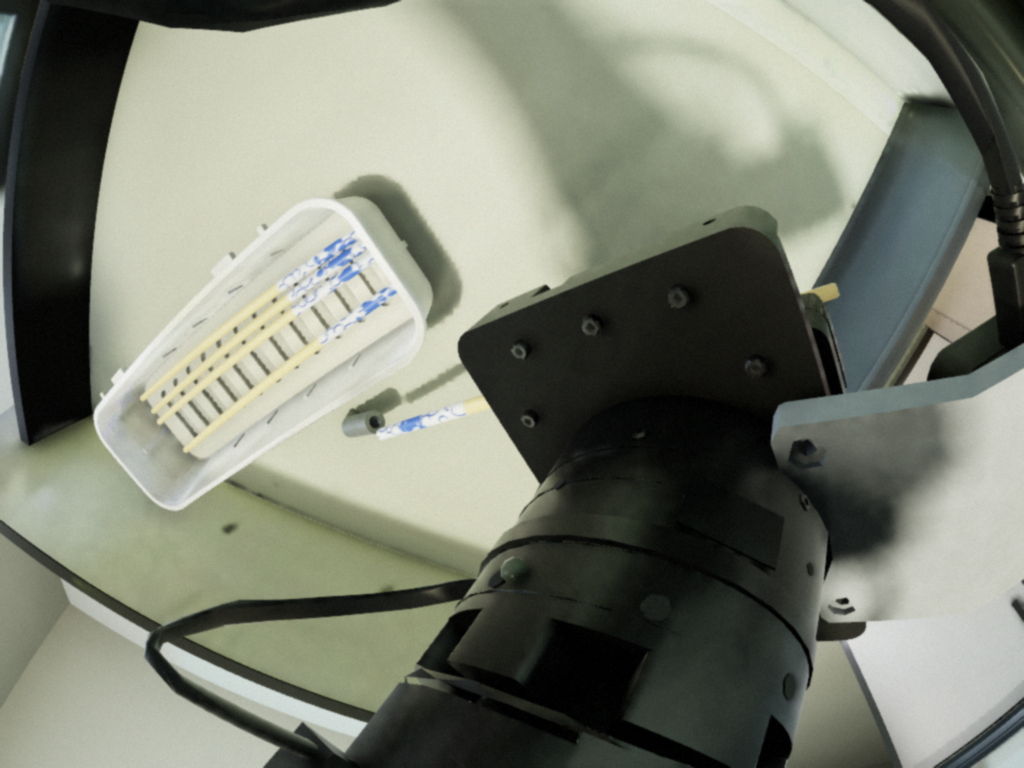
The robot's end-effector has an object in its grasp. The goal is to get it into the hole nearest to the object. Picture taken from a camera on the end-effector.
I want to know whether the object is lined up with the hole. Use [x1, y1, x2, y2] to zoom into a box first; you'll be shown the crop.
[330, 400, 430, 500]
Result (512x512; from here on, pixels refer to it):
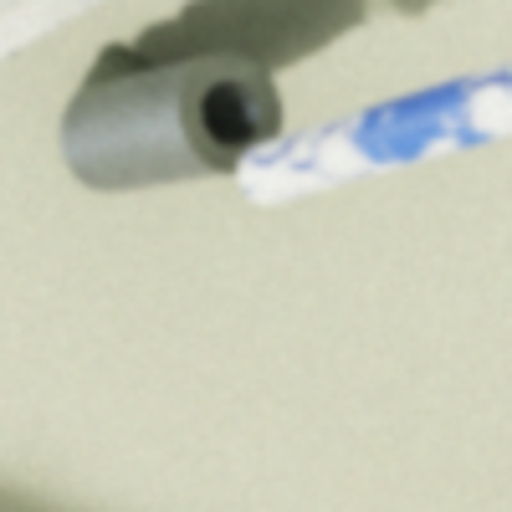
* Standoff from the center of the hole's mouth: 6.8 mm
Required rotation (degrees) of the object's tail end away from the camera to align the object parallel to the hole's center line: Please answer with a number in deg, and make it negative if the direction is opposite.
-7
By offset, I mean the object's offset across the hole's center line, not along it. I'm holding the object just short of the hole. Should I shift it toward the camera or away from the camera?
I should shift it away from the camera.
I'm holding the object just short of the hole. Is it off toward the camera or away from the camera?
It's off toward the camera.
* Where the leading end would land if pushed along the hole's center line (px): [232, 180]
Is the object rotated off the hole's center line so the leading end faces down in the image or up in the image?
Down
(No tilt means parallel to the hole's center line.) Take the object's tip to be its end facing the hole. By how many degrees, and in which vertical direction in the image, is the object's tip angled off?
5° down
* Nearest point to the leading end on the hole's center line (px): [258, 107]
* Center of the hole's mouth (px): [231, 113]
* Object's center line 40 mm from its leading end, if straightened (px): [444, 147]
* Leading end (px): [259, 176]
